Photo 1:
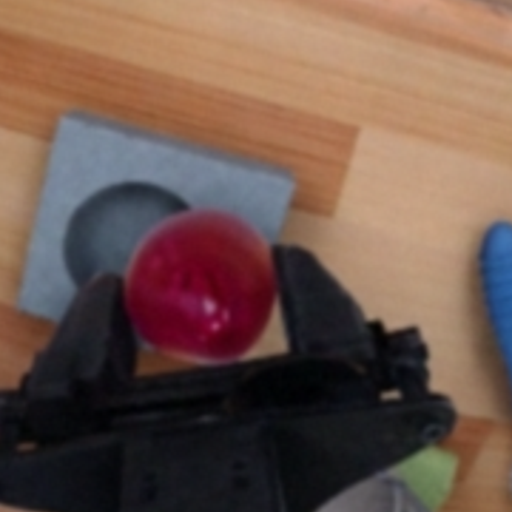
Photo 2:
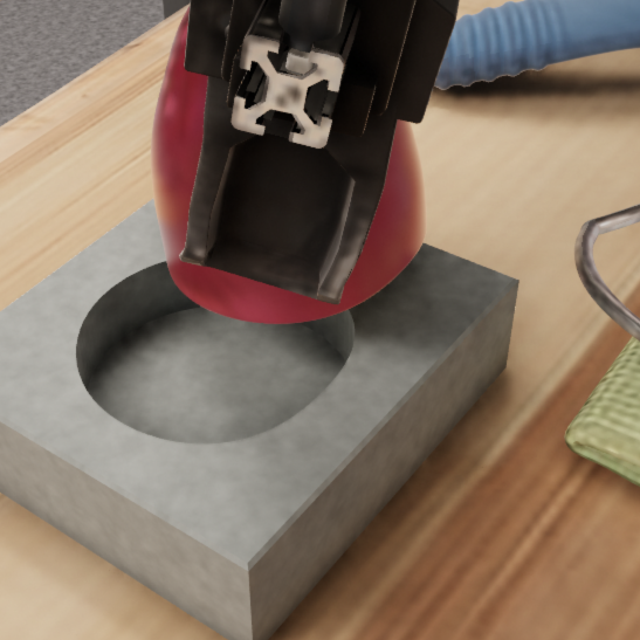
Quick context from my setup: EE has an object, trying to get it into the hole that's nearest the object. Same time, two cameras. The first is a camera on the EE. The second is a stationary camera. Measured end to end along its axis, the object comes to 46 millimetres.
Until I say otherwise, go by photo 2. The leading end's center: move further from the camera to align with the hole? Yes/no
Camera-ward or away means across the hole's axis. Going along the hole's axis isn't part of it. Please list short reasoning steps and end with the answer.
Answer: Photo 2: leading end at [294, 242], hole at [213, 340]
Photo 1: leading end at [202, 278], hole at [134, 252]
Let g be the gap along the axis, d the offset away from photo 2's camera, and s the offset to the right in photo 2
s ≈ 13.3 mm
In photo 2 it looks 14.6 mm out along the axis: 0.75 g + 0.66 d - 0.03 s = 14.6
In photo 1 it looks -0.5 mm out along the axis: 0.35 g - 0.67 d + 0.65 s = -0.5
Solving: g = 5.5 mm, d = 16.5 mm
Answer: No
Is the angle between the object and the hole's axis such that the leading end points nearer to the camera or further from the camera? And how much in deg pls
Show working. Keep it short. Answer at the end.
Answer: Leading end at [294, 242]
10 mm back along its center line: [288, 188]
If it were straight, that would be at [294, 189]
The difference has a component of 1.8 px further from the camera
At about 3.73 px/mm, that's 1.8 / 3.73 = 0.5 mm
Its tail end leans asin(0.5 / 10) = 3° that way, so its leading end points nearer to the camera
Answer: Nearer, 3°
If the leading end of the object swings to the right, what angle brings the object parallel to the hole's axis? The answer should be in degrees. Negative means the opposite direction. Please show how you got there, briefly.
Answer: Leading end at [294, 242]
10 mm back along its center line: [288, 188]
If it were straight, that would be at [294, 189]
The difference has a component of 5.6 px to the left
At about 6.52 px/mm, that's 5.6 / 6.52 = 0.9 mm
Its tail end leans asin(0.9 / 10) = 5° that way, so its leading end points to the right
Answer: -5
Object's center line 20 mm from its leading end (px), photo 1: [200, 298]
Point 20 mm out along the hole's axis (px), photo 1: [124, 276]
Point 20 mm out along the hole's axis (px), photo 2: [205, 234]
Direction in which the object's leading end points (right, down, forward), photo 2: [0.15, 0.76, 0.63]
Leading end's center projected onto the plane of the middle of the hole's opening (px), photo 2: [295, 269]
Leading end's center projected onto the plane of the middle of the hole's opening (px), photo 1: [203, 271]
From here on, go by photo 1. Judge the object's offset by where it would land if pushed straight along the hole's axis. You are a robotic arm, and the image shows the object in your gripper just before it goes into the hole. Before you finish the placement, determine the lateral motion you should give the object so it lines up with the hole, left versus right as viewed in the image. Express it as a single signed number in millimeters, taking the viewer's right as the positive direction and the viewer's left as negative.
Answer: -21.1 mm
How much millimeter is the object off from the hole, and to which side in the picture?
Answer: 21.1 mm to the right
